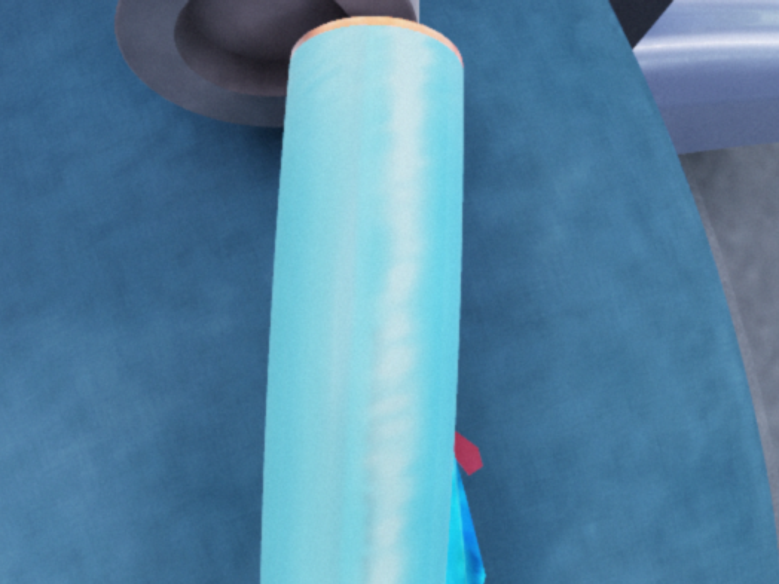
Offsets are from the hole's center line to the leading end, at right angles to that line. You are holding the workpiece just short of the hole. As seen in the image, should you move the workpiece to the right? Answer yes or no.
No
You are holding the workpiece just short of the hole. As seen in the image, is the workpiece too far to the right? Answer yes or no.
Yes
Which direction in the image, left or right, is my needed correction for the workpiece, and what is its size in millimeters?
Left, 28.0 mm
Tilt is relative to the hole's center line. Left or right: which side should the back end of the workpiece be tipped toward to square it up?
Left
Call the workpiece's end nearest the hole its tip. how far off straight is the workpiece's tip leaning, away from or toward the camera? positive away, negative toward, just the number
-11.5°
